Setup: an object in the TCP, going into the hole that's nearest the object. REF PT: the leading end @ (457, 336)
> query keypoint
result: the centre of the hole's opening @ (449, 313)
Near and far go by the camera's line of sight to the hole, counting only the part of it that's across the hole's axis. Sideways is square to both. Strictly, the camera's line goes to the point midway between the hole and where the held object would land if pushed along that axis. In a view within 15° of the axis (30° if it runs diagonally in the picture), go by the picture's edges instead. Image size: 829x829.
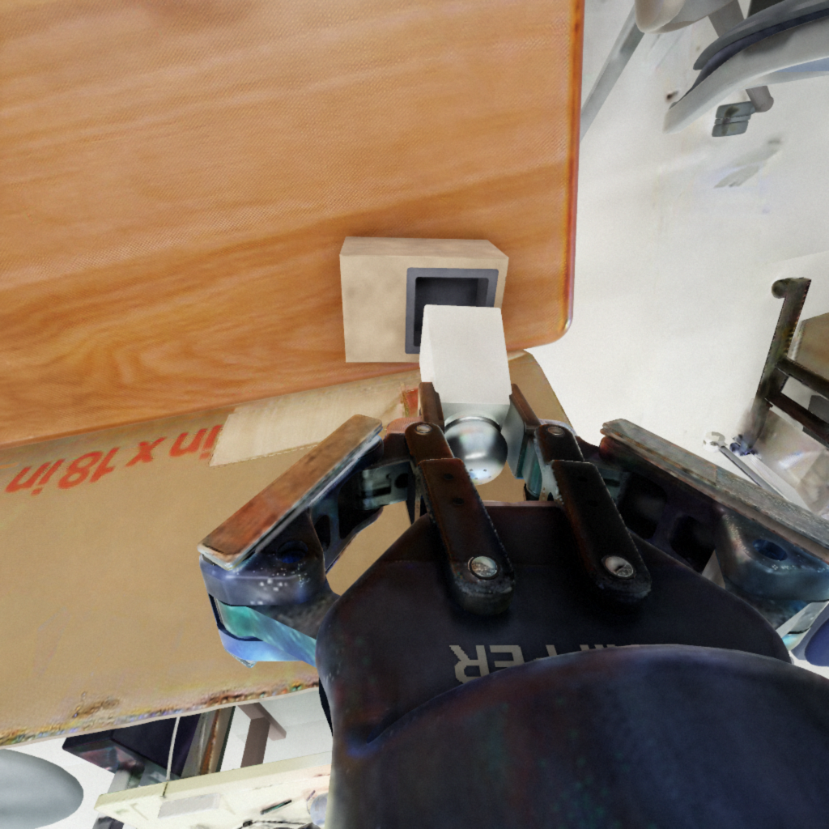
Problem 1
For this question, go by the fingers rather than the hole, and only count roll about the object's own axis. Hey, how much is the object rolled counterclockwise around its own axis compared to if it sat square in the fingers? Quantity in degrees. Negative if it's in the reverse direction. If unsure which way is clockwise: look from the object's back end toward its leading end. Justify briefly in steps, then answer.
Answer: Across its leading end, its midline runs from (421, 334) to (493, 337)
Square in the fingers, that would run from (421, 335) to (493, 336)
So it's rolled about 1° clockwise
Final answer: -1
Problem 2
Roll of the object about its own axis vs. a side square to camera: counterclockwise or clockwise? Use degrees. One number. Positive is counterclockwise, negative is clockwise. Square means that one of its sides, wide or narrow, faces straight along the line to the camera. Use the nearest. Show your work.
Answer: Across its leading end, its midline runs from (421, 334) to (493, 337)
Square to the camera, that would run from (421, 341) to (493, 330)
So it's rolled about 14° clockwise
Final answer: -14
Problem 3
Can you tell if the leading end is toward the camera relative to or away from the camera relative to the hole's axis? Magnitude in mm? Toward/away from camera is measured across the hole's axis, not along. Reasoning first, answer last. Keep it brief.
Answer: Leading end at (457, 336), hole at (449, 313)
Gap along the axis ≈ 13.3 mm
Pushed straight in, it lands at (453, 326)
Its miss has a component of 12.8 px away from the camera
Scale that way ≈ 1.87 px/mm
Offset = 12.8 / 1.87 = 6.8 mm
Final answer: 6.8 mm away
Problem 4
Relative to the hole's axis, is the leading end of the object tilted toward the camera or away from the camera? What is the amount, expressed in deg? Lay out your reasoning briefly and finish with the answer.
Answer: Leading end at (457, 336)
50 mm back along its center line: (467, 415)
If it were straight, that would be at (478, 385)
The difference has a component of 25.8 px away from the camera
At about 2.14 px/mm, that's 25.8 / 2.14 = 12.1 mm
Its back end leans asin(12.1 / 50) = 14° that way, so its leading end points toward the camera
Final answer: 14° toward
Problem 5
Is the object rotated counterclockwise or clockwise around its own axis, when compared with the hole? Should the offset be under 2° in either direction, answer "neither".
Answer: neither
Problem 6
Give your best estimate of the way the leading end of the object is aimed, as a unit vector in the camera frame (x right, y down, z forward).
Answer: [-0.02, -0.76, 0.65]
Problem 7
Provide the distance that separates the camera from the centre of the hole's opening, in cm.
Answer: 21.4 cm
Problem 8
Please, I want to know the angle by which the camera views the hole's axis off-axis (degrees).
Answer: 21
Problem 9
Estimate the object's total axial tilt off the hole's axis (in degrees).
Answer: 17
